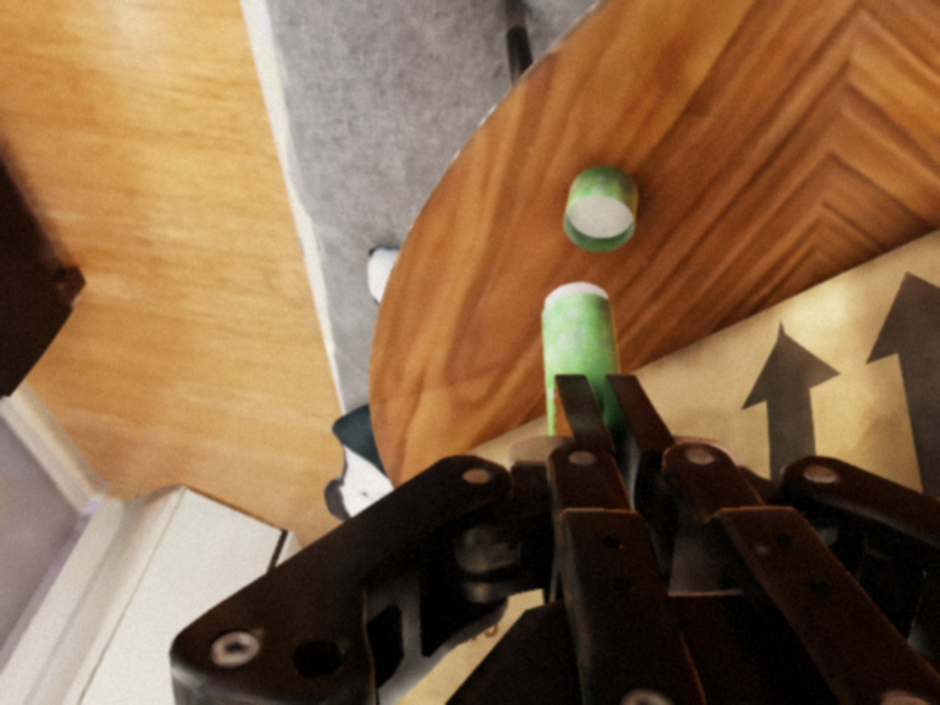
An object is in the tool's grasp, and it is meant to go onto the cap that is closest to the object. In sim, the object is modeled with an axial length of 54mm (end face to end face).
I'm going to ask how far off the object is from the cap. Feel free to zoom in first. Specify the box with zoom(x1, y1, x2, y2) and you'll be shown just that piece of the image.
zoom(470, 150, 730, 410)
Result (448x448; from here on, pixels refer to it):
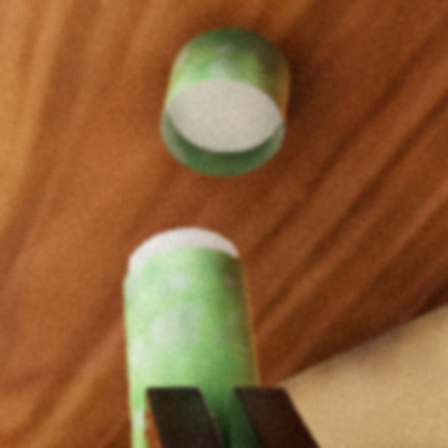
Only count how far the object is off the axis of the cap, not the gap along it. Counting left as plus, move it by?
-3 mm
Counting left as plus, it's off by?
3 mm
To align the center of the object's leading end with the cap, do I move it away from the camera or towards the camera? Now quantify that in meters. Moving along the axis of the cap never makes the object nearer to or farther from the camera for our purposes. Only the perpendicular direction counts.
0.012 m towards
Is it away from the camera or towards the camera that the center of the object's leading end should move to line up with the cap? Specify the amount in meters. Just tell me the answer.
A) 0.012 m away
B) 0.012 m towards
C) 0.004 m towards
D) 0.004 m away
B
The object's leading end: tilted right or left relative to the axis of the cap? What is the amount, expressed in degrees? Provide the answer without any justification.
13 deg left
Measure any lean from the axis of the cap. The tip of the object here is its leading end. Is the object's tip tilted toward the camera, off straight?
Yes.
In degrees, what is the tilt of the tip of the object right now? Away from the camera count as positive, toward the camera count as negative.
-10°
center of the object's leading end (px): (182, 256)
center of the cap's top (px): (225, 109)
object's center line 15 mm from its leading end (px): (191, 342)
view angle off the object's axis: 55 deg
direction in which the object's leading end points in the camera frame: [-0.01, -0.86, 0.51]
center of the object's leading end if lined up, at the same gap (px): (211, 198)
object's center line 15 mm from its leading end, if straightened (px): (169, 330)
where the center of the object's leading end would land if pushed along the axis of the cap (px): (197, 168)
